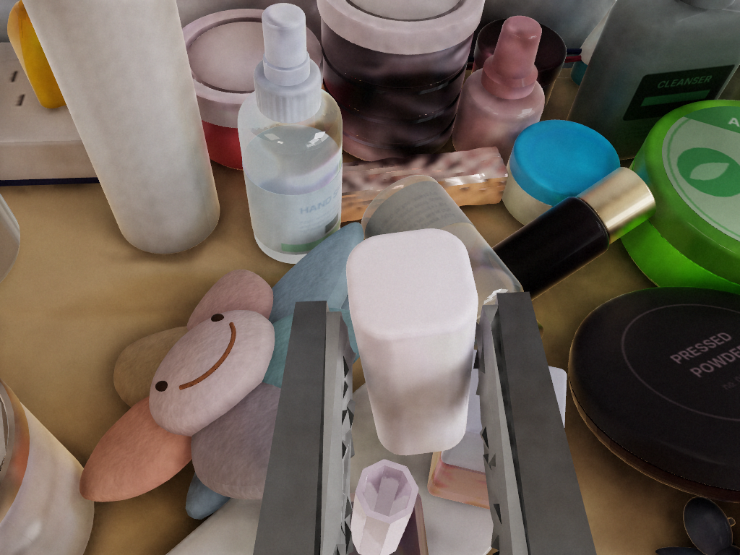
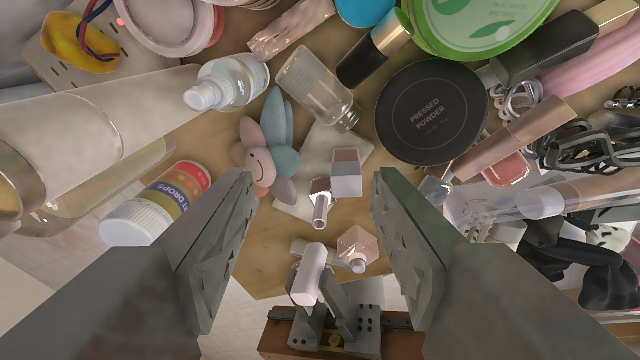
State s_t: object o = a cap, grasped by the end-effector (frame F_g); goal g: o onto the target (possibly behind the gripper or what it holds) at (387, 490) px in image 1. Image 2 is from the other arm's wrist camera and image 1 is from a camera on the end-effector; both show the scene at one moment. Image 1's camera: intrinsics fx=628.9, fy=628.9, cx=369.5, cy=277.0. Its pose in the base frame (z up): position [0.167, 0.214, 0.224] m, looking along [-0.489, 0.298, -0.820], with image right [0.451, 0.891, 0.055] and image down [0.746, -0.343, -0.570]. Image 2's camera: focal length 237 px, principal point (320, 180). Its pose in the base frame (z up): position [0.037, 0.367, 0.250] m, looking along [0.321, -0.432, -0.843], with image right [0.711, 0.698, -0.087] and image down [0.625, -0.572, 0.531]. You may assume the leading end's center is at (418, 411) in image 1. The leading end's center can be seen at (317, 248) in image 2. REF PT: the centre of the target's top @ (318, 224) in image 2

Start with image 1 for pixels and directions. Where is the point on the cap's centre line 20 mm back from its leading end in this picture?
(415, 361)
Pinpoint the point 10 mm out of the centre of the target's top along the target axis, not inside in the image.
(390, 476)
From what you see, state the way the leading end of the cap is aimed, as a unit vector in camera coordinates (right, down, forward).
[0.09, 0.56, 0.82]
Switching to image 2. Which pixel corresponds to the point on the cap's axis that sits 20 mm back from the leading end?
(311, 269)
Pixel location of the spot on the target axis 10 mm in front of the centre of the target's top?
(317, 231)
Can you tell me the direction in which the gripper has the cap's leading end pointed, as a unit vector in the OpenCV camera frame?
[0.22, -0.56, 0.80]
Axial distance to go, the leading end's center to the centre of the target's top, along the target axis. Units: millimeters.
35 mm
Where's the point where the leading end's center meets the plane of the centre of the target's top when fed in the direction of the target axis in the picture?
(320, 220)
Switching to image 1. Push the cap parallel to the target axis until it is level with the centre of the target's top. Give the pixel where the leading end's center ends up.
(400, 471)
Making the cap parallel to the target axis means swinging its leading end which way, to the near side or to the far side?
near side
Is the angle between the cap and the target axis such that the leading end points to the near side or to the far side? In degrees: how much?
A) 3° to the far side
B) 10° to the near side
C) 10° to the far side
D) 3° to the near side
A
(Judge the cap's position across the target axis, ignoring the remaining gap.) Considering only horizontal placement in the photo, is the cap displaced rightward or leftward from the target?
It's displaced rightward.
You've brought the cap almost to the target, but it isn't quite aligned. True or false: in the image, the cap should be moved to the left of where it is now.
True
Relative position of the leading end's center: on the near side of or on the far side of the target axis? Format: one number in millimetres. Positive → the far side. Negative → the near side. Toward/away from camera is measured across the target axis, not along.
+5
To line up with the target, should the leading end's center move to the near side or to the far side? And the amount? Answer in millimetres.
5 mm to the near side
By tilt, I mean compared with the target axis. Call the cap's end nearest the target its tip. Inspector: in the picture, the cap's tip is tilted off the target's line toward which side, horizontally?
Right
